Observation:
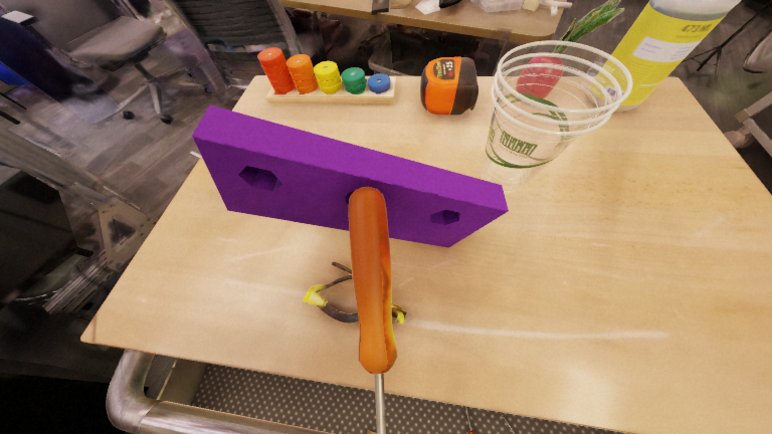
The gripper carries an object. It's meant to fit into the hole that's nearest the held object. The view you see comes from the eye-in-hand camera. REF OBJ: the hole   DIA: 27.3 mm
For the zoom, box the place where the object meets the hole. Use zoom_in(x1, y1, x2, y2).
zoom_in(230, 120, 430, 320)
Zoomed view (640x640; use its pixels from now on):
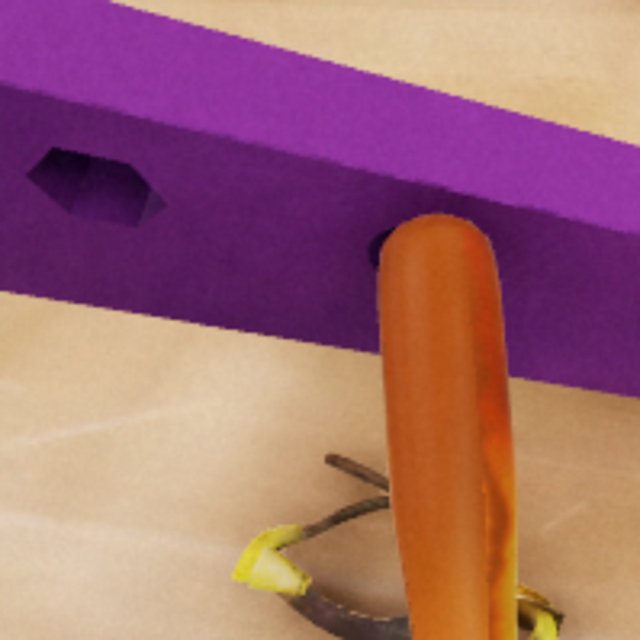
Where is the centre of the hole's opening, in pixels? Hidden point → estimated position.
(426, 258)
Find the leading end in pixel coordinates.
(435, 219)
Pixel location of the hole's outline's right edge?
(485, 264)
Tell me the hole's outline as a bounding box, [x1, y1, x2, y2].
[367, 224, 484, 288]
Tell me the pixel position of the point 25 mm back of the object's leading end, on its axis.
(441, 335)
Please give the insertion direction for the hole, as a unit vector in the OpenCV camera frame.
[0.03, -0.87, 0.49]
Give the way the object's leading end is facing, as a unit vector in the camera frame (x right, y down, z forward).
[-0.07, -0.98, 0.21]
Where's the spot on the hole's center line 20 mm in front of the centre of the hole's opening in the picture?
(419, 334)
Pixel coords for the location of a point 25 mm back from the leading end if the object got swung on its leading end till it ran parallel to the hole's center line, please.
(426, 323)
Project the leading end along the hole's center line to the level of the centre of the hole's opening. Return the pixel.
(435, 212)
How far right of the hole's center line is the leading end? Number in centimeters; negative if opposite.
0.13
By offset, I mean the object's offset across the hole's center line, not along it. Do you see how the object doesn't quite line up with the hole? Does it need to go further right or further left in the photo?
It needs to go further left.
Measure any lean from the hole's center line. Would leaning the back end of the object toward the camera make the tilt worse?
No
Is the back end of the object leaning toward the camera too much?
No
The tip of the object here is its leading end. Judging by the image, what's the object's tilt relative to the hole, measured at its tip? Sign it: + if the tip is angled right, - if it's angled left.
-8°
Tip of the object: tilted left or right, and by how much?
Left by 8°
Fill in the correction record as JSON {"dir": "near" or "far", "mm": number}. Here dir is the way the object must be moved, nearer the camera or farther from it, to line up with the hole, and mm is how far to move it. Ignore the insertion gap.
{"dir": "far", "mm": 18.6}
